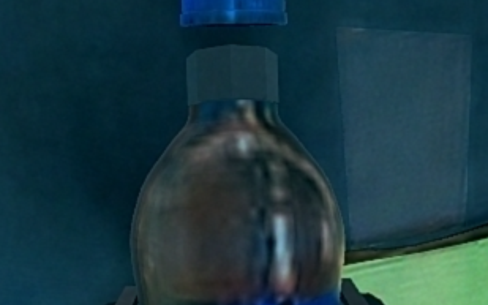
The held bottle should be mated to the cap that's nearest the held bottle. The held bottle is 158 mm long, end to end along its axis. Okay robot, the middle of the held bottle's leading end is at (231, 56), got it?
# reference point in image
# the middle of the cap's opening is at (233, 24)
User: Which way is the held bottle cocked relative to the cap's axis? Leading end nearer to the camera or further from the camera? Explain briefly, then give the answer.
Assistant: If it were straight, the held bottle would be seen about 92° from end-on
It's seen about 76° from end-on
Its tail end leans 92 - 76 = 16° nearer to the camera, so its leading end points further from the camera
=> Further
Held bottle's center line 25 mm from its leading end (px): (234, 144)
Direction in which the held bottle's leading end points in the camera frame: [-0.03, -1.00, 0.00]
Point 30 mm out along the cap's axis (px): (235, 125)
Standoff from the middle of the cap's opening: 8.9 mm
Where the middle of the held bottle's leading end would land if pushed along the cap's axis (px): (230, 24)
